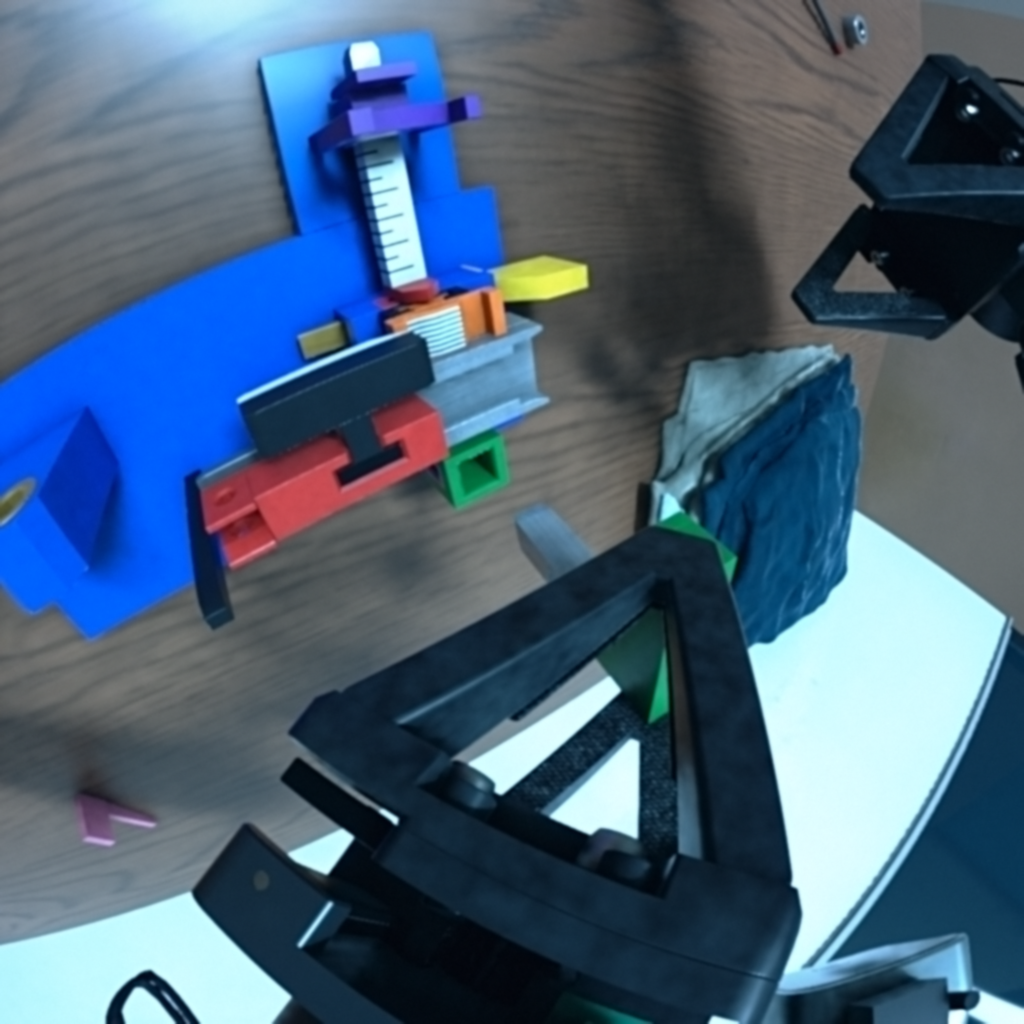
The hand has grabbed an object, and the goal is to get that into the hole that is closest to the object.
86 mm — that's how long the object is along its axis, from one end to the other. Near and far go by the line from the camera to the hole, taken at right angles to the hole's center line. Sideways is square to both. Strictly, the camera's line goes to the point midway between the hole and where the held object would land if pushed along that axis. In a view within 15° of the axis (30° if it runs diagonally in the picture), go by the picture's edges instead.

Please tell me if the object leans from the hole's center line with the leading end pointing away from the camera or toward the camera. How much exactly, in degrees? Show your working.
Leading end at (527, 520)
50 mm back along its center line: (605, 609)
If it were straight, that would be at (618, 601)
The difference has a component of 3.8 px toward the camera
At about 1.41 px/mm, that's 3.8 / 1.41 = 2.7 mm
Its back end leans asin(2.7 / 50) = 3° that way, so its leading end points away from the camera
Final answer: 3 deg away
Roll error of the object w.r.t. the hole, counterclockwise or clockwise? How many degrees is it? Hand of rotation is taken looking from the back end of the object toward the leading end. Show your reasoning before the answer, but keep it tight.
Across its leading end, its midline runs from (514, 526) to (541, 514)
Matched to the hole, that would run from (514, 526) to (541, 514)
So it's rolled about 0°
Final answer: 0 deg
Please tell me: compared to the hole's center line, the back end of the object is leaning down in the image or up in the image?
Down
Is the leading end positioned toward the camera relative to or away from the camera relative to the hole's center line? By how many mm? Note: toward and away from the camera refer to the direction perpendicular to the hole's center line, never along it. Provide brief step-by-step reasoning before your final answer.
Leading end at (527, 520), hole at (478, 472)
Gap along the axis ≈ 27.4 mm
Pushed straight in, it lands at (489, 485)
Its miss has a component of 16.6 px away from the camera
Scale that way ≈ 1.81 px/mm
Offset = 16.6 / 1.81 = 9.2 mm
Final answer: 9.2 mm away
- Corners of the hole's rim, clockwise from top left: (457, 464), (493, 447), (498, 480), (464, 497)
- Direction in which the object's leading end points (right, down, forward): [-0.46, -0.55, 0.70]
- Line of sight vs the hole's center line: 43 deg
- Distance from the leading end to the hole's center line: 9.2 mm
